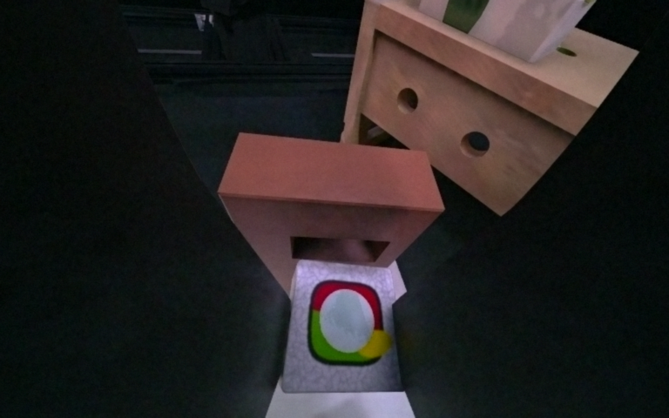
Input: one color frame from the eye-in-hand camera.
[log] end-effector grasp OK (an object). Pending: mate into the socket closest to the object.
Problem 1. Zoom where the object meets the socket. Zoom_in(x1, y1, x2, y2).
zoom_in(240, 188, 470, 418)
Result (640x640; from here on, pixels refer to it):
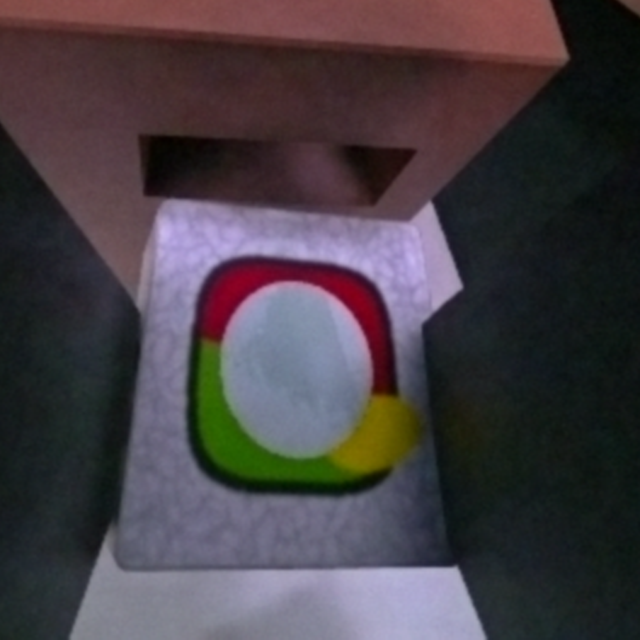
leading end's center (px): (275, 234)
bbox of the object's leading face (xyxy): [144, 195, 420, 264]
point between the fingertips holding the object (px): (268, 365)
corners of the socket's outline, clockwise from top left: (137, 133), (419, 149), (373, 207), (143, 196)
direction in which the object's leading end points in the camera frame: [0.01, -0.83, 0.56]
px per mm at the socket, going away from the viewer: 2.6
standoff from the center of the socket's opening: 8 mm
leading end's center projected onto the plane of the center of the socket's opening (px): (274, 183)
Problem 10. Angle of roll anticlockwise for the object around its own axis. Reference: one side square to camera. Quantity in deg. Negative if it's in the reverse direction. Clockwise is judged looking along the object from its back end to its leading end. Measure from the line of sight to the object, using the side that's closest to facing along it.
-15
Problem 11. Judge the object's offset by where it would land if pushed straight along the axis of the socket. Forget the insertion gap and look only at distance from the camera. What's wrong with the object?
Too far from the camera.
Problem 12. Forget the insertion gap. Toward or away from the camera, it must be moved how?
Toward the camera
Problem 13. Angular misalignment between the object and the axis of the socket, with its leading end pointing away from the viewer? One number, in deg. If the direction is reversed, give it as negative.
1
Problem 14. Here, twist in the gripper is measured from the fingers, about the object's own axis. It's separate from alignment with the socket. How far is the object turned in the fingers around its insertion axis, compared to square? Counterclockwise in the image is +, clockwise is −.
-13°
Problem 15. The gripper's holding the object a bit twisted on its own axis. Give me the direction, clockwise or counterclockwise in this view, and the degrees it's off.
Clockwise, 13°
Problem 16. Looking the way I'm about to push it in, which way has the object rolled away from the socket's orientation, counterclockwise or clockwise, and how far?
Clockwise, 7°.
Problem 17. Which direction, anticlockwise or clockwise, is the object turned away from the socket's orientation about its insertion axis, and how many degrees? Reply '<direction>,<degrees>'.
clockwise,7
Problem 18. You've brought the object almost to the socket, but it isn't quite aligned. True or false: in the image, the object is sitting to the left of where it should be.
False
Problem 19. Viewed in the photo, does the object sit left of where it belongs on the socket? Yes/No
No
